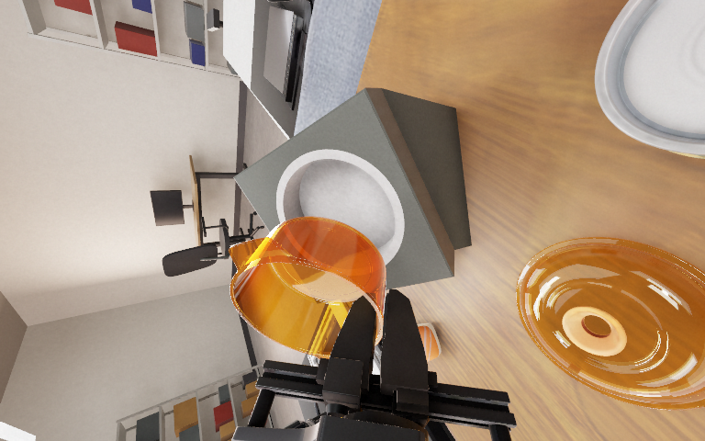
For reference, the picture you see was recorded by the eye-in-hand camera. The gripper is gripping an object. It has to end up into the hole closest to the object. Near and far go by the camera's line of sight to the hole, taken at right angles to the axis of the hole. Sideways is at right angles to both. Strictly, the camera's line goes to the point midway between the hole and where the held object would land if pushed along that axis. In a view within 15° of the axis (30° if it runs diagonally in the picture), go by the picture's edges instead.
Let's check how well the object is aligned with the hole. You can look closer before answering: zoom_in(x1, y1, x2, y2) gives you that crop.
zoom_in(180, 80, 450, 350)
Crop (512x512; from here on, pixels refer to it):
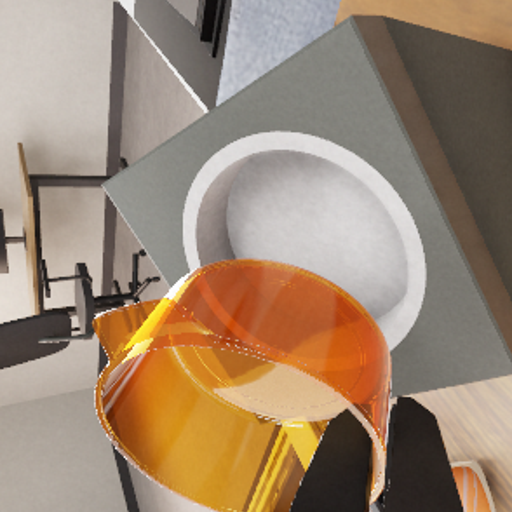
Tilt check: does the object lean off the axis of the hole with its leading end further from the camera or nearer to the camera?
nearer
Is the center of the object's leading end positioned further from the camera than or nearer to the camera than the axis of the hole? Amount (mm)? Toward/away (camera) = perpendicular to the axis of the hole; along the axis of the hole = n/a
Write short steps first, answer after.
Leading end at x=274, y=349, hole at x=294, y=264
Gap along the axis ≈ 21.7 mm
Pushed straight in, it lands at x=299, y=316
Its miss has a component of 37.3 px further from the camera
Scale that way ≈ 2.13 px/mm
Offset = 37.3 / 2.13 = 17.5 mm
Answer: 17.5 mm further
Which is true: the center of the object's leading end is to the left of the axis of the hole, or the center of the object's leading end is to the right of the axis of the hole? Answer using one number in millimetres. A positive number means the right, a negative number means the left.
13.8
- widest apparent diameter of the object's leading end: 231 px
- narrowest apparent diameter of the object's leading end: 155 px
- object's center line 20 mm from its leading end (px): x=257, y=396
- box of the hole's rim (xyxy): [196, 150, 407, 359]
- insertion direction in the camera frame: [0.34, -0.43, 0.83]
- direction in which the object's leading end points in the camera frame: [0.19, -0.58, 0.79]
